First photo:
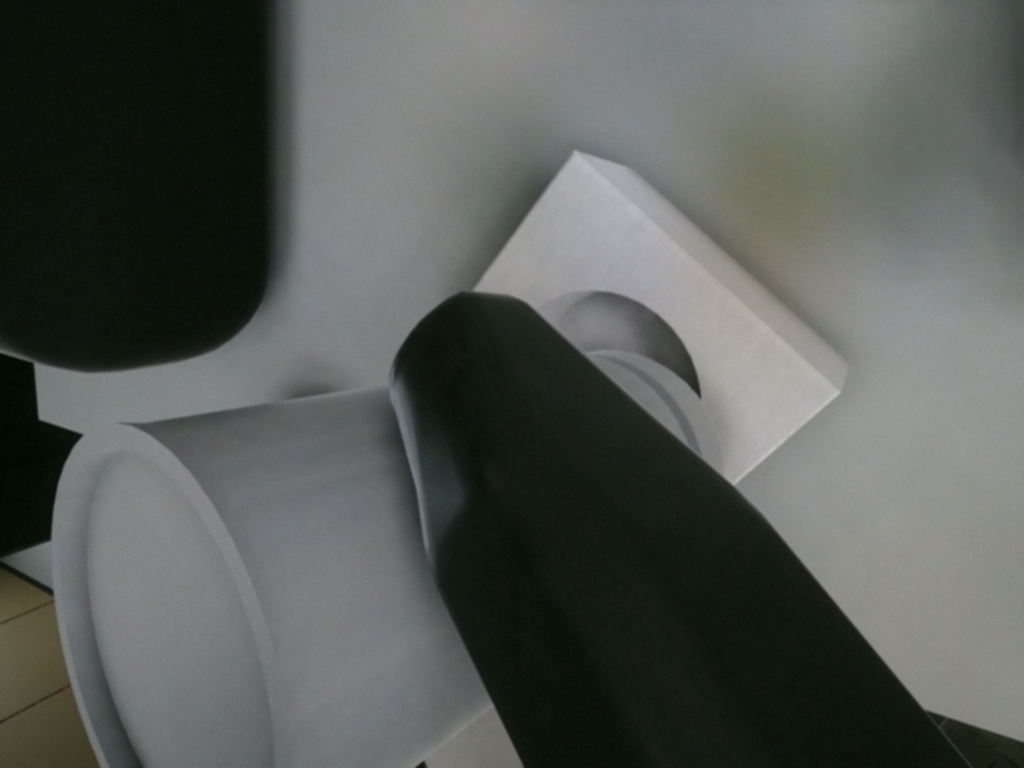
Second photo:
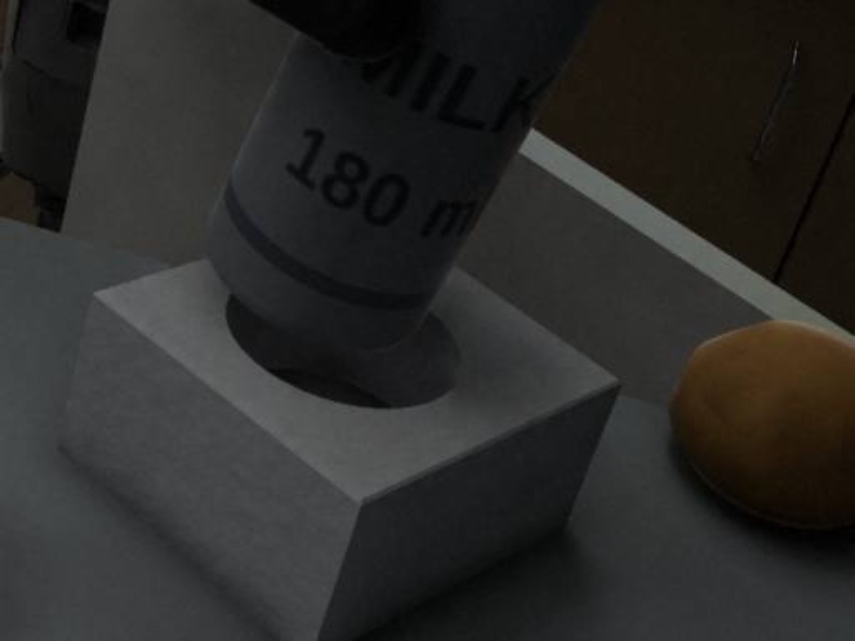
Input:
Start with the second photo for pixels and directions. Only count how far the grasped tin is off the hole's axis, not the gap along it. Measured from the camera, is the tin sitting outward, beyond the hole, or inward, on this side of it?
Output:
Outward
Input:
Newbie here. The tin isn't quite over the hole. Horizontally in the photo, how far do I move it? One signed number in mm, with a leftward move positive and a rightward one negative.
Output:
-9.7 mm
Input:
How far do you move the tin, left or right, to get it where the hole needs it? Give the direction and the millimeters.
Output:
9.7 mm right
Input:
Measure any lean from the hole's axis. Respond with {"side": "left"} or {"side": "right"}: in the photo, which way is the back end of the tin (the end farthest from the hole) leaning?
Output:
{"side": "right"}
